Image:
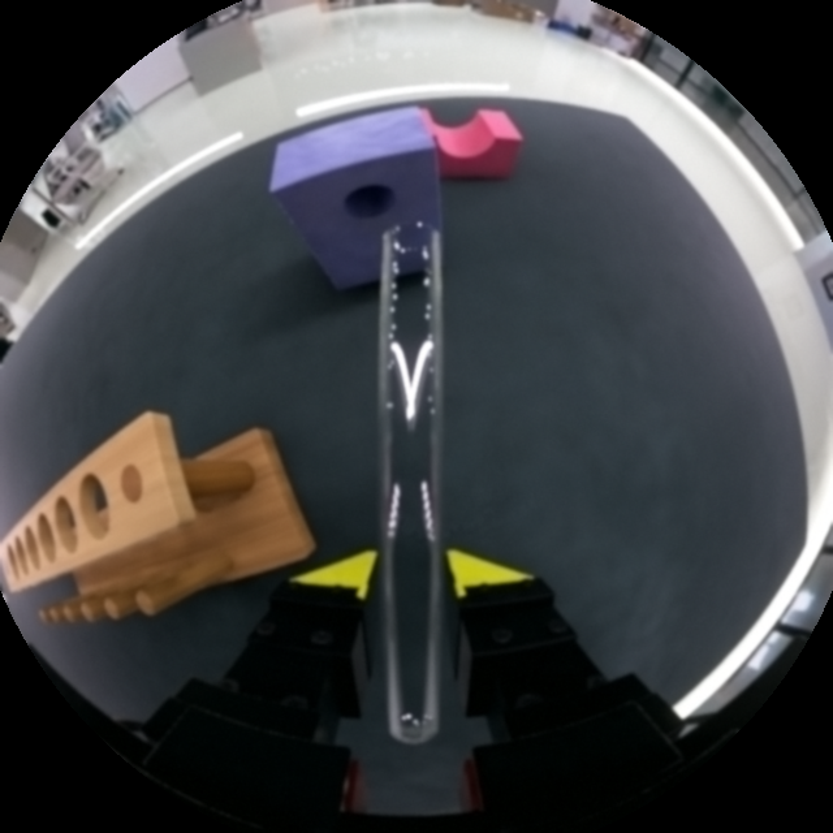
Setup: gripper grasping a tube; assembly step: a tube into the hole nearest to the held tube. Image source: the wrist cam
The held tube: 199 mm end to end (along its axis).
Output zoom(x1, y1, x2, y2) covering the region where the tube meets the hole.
zoom(260, 170, 560, 470)
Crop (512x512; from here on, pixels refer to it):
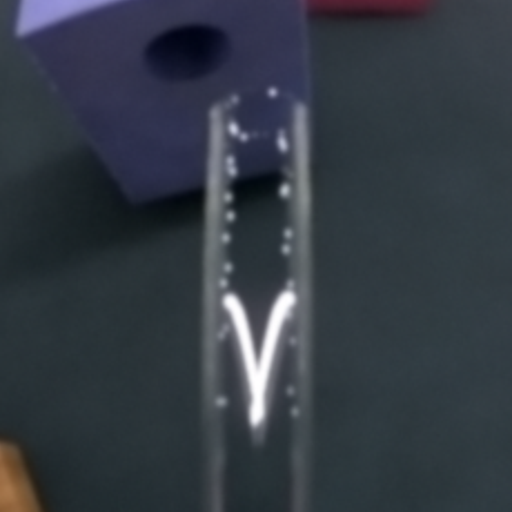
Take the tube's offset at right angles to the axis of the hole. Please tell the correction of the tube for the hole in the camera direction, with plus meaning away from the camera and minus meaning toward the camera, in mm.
-7 mm
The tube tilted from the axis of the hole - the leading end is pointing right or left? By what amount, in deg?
10 deg right
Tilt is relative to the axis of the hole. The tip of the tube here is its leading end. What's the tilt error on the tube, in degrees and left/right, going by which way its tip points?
10° right
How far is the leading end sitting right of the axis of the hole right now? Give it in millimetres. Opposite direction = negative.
+13
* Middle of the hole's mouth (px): [187, 54]
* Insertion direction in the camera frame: [-0.18, -0.98, 0.13]
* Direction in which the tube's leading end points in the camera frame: [0.00, -0.99, 0.13]
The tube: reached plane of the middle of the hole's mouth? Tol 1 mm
No
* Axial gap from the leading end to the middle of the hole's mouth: 17 mm
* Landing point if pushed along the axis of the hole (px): [246, 63]
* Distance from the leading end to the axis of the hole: 15 mm
